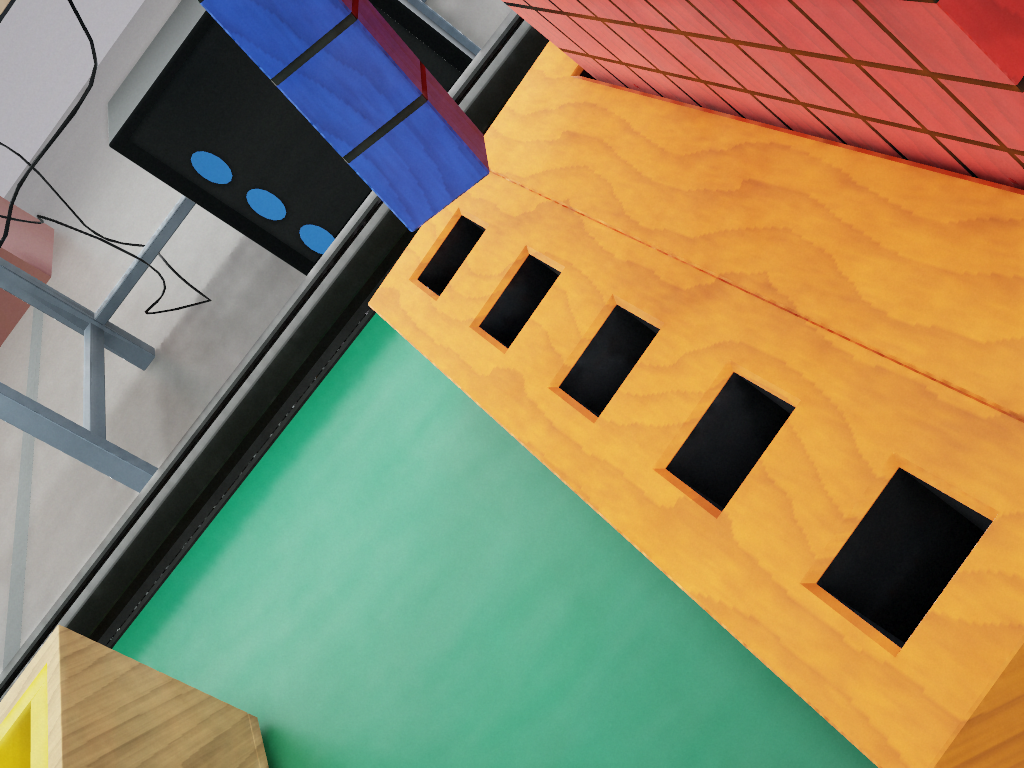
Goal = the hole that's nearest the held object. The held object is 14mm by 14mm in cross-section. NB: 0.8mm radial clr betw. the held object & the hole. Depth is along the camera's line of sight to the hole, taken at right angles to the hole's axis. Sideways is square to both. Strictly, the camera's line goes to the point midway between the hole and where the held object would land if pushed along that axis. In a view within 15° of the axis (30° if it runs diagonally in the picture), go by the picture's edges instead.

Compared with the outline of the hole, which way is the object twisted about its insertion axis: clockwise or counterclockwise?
It's twisted clockwise.
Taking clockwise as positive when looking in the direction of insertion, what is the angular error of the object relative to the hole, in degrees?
21°
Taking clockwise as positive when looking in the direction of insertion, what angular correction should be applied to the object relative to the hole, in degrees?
-21°
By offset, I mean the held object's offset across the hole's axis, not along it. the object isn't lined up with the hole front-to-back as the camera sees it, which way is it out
back, away from the camera
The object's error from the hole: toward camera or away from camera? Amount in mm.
Away from camera, 7.4 mm.
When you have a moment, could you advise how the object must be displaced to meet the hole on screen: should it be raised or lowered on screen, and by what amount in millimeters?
Lowered, 7.1 mm
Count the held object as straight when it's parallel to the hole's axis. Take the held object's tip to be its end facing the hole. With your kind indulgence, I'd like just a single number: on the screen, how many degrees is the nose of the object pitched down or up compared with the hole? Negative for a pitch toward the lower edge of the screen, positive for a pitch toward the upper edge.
-11°
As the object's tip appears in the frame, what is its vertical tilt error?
Tip tilted down
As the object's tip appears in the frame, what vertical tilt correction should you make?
Tip tilted up
